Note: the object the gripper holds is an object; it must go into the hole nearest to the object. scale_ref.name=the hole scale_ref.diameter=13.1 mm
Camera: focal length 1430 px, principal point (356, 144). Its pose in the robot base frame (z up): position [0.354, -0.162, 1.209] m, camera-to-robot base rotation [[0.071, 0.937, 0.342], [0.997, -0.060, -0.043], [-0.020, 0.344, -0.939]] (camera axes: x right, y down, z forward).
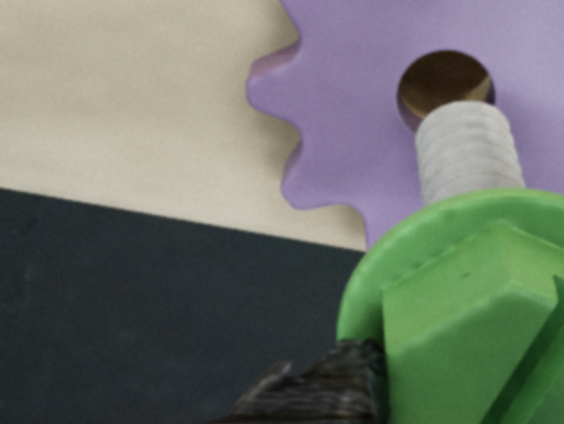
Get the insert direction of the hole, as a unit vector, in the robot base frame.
[0.00, 0.00, -1.00]
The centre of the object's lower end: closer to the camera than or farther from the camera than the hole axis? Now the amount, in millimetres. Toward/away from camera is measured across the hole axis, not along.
farther, 4.0 mm
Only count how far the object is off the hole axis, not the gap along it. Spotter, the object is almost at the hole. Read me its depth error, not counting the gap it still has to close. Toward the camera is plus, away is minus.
-4.0 mm
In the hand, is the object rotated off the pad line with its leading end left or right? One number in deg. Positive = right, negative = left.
-2
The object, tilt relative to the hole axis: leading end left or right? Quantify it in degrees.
left, 1°
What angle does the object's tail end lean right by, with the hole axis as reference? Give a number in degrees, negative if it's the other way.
1
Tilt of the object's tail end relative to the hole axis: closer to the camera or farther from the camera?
farther
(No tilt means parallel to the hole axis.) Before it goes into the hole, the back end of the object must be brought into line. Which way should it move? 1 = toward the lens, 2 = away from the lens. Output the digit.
1
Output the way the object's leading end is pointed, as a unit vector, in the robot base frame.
[-0.12, -0.03, -0.99]
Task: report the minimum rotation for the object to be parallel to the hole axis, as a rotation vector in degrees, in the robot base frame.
[2, -7, 0]
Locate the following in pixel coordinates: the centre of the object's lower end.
(467, 133)
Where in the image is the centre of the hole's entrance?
(445, 97)
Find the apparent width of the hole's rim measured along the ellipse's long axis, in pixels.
98 px
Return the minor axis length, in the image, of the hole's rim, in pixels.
92 px
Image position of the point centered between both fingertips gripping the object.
(506, 351)
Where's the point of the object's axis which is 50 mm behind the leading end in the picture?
(511, 349)
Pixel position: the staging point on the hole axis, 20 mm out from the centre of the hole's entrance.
(452, 149)
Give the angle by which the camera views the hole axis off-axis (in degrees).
18°
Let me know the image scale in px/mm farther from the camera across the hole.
7.0
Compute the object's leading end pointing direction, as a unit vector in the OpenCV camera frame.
[-0.02, -0.45, 0.89]
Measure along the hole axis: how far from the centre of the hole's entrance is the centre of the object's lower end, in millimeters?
4.1 mm
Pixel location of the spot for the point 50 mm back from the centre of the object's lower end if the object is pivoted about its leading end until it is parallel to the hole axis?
(493, 300)
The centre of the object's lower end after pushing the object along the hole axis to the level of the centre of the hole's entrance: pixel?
(465, 122)
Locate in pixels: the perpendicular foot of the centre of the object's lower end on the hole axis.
(446, 107)
